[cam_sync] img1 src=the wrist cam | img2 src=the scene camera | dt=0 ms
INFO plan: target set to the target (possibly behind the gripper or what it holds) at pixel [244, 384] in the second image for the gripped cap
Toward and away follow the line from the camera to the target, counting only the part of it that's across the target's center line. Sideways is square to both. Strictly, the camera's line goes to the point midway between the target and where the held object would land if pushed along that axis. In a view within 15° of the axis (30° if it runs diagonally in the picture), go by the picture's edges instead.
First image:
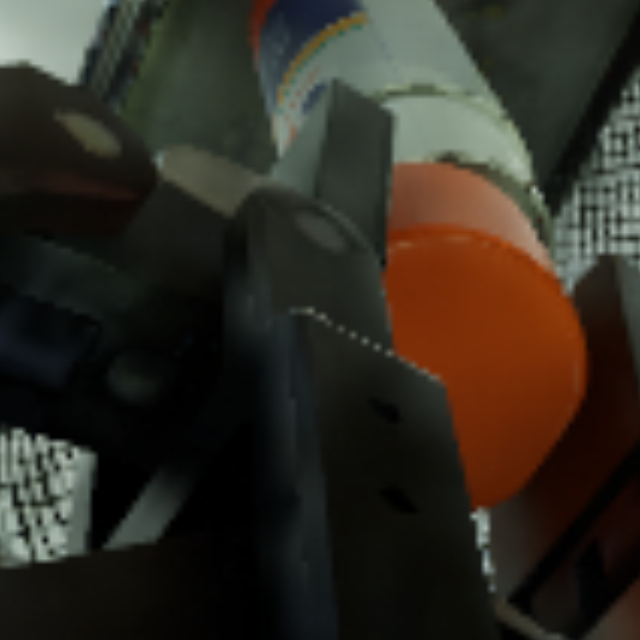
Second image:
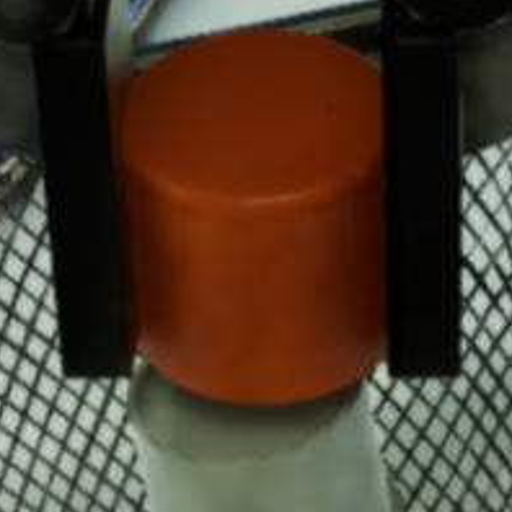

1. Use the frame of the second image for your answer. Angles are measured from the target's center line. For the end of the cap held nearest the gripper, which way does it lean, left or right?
right
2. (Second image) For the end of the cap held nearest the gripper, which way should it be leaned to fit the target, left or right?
left
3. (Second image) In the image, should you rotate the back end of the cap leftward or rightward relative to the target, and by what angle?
Leftward, 6°
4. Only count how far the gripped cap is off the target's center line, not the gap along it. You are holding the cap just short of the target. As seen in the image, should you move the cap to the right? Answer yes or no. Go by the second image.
No
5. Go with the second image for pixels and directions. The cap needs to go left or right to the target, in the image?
Left
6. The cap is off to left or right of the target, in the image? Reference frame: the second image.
Right
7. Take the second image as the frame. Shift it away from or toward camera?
Toward
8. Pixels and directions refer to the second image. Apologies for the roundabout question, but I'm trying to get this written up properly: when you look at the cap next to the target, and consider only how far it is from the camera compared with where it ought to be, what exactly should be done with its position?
Move it closer to the camera
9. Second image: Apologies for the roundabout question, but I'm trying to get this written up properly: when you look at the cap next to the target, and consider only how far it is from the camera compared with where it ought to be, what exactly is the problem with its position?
It's too far from the camera
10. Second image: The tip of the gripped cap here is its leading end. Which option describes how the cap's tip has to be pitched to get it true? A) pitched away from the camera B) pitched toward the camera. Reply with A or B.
B
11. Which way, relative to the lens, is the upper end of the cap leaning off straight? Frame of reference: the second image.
Toward the lens
